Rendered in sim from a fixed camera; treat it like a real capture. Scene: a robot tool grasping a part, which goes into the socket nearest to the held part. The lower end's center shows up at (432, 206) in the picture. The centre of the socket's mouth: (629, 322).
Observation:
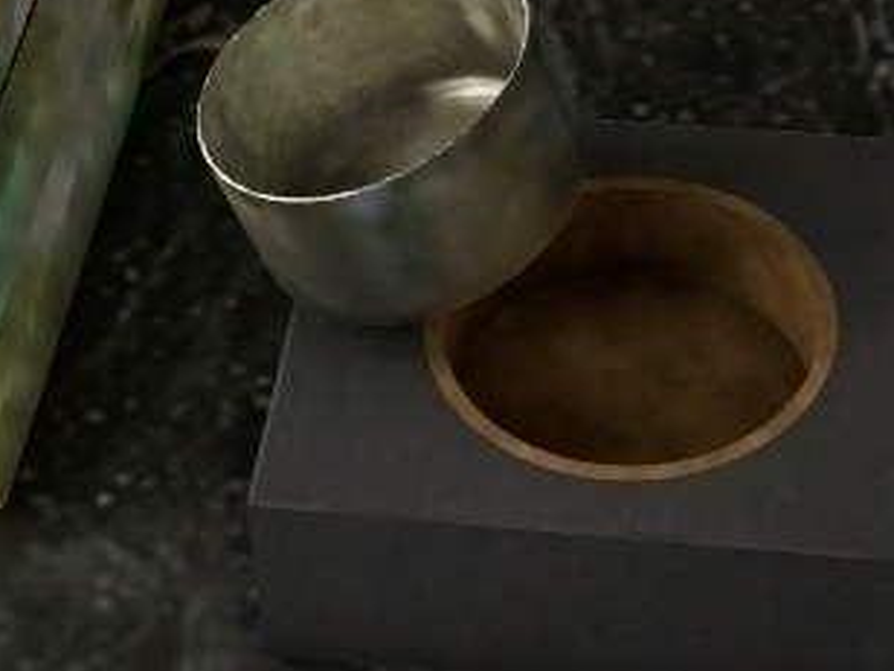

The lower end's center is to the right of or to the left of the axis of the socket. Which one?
Left

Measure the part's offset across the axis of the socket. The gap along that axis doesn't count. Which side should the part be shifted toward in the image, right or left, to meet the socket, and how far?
Right, 24 mm

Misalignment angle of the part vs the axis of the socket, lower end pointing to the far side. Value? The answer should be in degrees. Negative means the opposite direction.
-2

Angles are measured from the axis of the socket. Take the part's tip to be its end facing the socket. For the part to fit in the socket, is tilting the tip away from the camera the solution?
Yes

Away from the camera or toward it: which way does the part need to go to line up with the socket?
toward

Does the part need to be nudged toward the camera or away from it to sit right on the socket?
Toward it

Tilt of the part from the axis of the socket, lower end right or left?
Right

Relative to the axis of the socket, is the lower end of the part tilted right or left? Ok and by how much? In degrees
18 deg right
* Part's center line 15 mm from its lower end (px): (387, 121)
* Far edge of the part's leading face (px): (433, 94)
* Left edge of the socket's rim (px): (441, 329)
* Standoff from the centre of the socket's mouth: 9 mm
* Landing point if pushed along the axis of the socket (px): (435, 255)
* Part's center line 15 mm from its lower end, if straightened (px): (426, 117)
